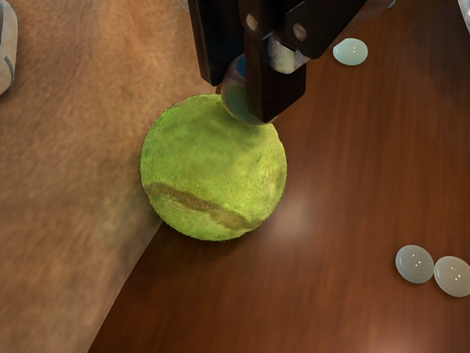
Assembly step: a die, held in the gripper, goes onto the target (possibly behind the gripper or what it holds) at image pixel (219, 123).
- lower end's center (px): [254, 108]
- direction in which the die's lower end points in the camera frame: [0.05, 0.62, 0.78]
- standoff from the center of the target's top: 6 mm
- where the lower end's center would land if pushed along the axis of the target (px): [252, 117]
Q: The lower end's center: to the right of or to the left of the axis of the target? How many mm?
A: 12 mm right
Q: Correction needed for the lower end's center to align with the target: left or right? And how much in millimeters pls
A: 12 mm left
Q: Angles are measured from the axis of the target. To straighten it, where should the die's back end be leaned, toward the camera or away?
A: It should be leaned toward the camera.
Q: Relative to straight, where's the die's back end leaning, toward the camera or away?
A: It's leaning away from the camera.
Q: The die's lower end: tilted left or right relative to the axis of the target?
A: right
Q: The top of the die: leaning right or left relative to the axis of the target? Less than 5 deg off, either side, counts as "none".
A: left
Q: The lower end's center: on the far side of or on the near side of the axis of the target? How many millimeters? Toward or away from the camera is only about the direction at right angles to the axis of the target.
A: 6 mm to the far side
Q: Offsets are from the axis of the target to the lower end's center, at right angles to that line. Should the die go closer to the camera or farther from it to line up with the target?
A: Closer
